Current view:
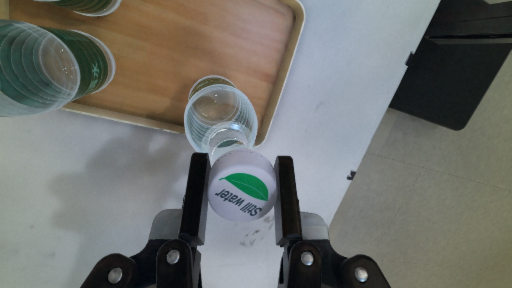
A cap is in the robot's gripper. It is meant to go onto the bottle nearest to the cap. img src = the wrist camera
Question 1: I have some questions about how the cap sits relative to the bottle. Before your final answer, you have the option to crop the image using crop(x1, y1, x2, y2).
crop(190, 130, 290, 230)
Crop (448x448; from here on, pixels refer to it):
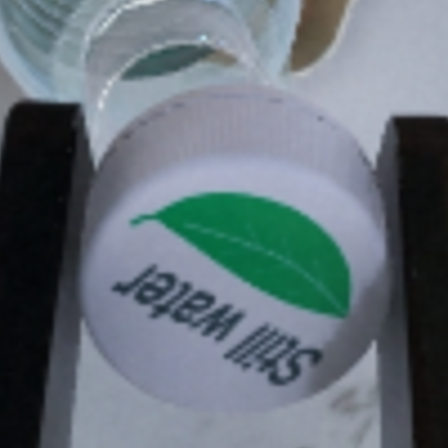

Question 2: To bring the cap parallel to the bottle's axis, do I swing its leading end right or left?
Left

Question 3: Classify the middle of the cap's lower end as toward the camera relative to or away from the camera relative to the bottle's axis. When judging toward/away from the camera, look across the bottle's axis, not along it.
Away

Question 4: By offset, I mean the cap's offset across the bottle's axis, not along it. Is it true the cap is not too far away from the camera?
No

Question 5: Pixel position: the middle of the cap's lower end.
(235, 213)

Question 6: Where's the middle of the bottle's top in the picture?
(186, 123)

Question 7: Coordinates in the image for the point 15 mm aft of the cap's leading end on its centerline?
(236, 294)

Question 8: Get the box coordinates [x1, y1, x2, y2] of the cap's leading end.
[88, 83, 379, 331]

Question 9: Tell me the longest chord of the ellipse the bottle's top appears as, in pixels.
195 px

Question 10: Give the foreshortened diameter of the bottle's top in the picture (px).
174 px

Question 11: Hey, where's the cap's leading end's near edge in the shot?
(195, 86)

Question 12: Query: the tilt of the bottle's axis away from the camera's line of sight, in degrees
25 degrees

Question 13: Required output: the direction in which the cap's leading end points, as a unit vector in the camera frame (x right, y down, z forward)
[-0.06, -0.40, 0.91]

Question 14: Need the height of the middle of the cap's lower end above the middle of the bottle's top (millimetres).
23 mm

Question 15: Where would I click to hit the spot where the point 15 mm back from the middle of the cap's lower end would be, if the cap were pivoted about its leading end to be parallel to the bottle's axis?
(260, 287)

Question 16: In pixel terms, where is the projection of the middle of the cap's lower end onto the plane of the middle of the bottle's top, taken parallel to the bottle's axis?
(206, 129)
